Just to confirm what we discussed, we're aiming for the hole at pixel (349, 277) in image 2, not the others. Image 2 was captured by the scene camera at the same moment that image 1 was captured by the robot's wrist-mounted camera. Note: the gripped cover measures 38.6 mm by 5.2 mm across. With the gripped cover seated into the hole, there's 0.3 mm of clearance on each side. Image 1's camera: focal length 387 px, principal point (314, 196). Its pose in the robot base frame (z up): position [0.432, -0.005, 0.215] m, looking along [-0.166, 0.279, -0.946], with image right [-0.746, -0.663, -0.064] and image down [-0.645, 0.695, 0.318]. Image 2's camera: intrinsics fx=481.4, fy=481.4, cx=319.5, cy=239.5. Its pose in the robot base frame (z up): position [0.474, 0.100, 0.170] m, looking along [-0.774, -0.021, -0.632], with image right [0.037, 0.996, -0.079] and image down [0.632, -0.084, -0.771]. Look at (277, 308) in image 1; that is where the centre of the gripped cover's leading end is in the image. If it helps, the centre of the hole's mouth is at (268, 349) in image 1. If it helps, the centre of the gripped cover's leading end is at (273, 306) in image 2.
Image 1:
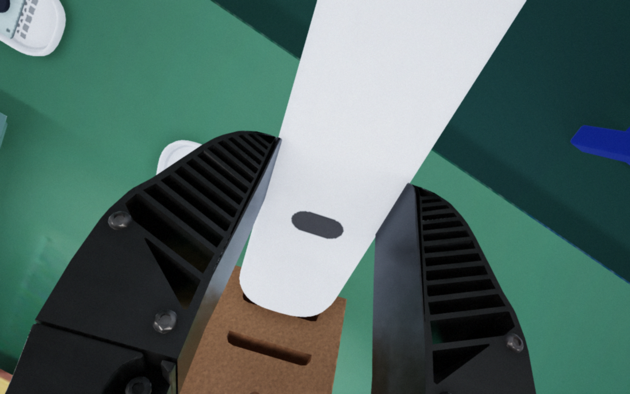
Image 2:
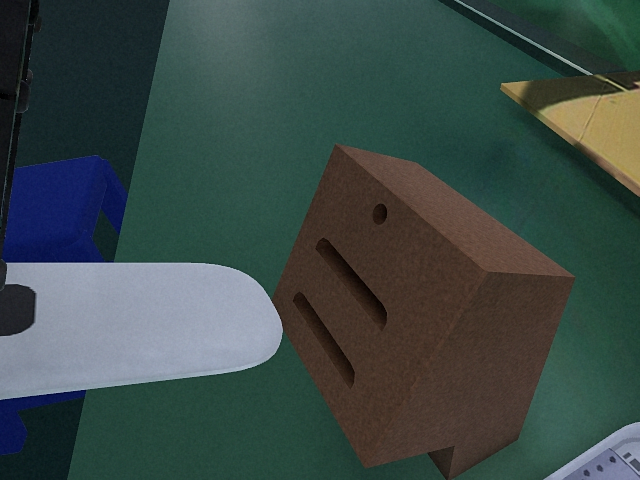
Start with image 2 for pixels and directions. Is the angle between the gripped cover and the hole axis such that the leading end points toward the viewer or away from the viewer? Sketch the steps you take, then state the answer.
Leading end at (273, 306)
50 mm back along its center line: (59, 317)
If it were straight, that would be at (61, 307)
The difference has a component of 3.3 px away from the viewer
At about 0.7 px/mm, that's 3.3 / 0.7 = 4.7 mm
Its rear end leans asin(4.7 / 50) = 5° that way, so its leading end points toward the viewer
Answer: toward

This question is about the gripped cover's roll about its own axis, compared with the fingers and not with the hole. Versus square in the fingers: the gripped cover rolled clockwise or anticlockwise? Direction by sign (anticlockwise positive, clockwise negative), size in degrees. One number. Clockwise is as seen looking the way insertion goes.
+1

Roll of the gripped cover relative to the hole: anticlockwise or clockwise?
anticlockwise

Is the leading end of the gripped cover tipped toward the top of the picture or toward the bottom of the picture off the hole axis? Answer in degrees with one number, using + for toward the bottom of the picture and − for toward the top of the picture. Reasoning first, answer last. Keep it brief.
Leading end at (273, 306)
50 mm back along its center line: (59, 317)
If it were straight, that would be at (61, 307)
The difference has a component of 10.8 px toward the bottom of the picture
At about 4.84 px/mm, that's 10.8 / 4.84 = 2.2 mm
Its rear end leans asin(2.2 / 50) = 3° that way, so its leading end points toward the top of the picture
Answer: -3

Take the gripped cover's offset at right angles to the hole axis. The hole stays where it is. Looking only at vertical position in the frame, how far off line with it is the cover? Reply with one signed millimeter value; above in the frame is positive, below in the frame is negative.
-8.2 mm

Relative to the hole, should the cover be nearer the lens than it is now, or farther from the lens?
Nearer

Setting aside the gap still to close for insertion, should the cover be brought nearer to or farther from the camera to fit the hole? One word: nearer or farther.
nearer

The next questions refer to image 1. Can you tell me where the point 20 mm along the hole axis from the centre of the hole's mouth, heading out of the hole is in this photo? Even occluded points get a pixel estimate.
(275, 332)

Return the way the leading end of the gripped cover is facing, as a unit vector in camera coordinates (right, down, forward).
[-0.29, 0.68, 0.67]

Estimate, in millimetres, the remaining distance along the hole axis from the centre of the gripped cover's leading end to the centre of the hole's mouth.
22.2 mm

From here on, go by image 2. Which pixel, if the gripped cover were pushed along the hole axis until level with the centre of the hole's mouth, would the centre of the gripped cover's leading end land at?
(340, 306)

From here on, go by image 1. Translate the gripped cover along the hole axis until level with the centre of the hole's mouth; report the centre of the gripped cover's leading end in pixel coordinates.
(270, 328)
